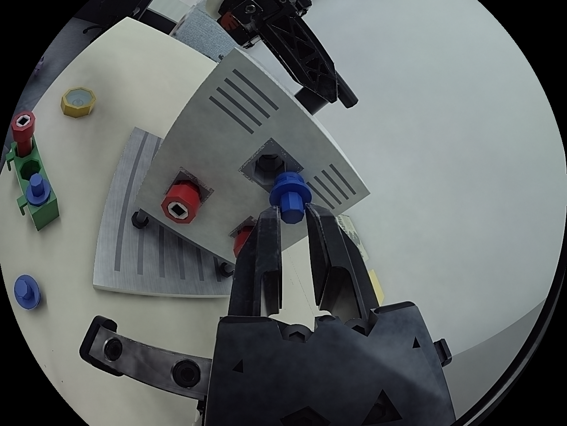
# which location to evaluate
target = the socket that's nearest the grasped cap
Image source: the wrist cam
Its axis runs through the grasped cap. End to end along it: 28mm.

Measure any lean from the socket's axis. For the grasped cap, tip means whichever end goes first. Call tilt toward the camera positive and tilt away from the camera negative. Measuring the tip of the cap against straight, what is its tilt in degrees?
+5°
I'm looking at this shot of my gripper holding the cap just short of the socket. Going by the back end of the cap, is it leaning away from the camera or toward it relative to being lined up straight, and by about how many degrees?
Away from the camera, 5°
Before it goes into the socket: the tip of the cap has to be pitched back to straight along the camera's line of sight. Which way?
Away from the lens
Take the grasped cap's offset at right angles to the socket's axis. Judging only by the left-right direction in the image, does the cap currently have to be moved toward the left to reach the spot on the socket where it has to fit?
Yes
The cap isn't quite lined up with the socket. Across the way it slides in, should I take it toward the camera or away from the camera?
toward
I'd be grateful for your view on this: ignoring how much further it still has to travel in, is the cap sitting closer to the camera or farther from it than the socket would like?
farther
